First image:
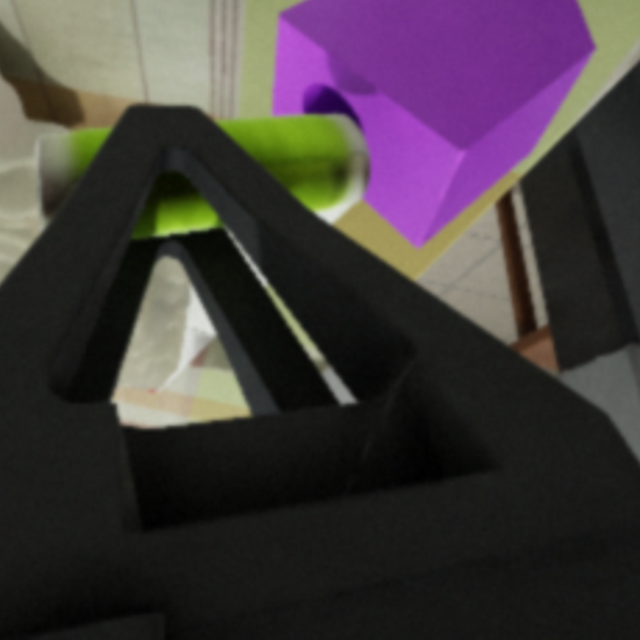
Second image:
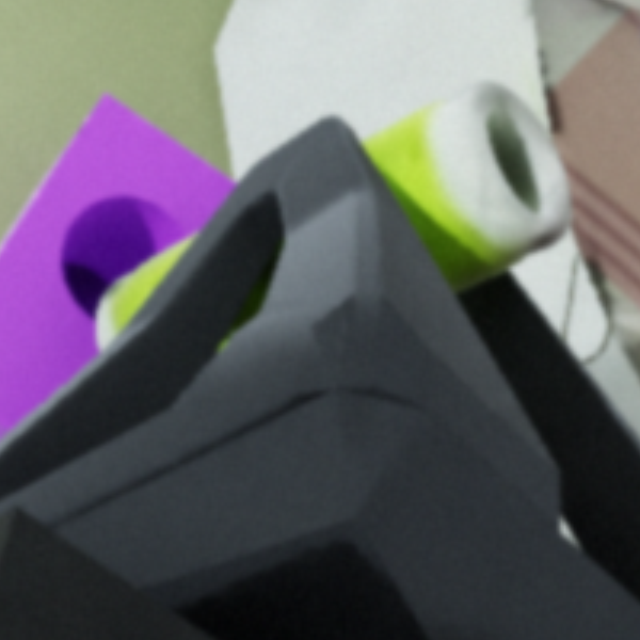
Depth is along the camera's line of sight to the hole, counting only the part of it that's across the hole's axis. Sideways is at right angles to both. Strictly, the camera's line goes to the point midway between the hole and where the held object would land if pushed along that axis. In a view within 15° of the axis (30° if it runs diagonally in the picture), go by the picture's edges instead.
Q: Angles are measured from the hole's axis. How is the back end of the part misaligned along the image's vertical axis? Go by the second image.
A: Tilted up

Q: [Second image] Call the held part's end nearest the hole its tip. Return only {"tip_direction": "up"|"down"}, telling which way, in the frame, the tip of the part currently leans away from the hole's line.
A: {"tip_direction": "down"}

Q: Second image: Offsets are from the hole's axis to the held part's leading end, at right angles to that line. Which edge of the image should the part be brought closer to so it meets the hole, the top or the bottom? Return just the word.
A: top

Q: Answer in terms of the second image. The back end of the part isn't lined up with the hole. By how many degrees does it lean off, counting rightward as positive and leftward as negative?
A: +21.6°
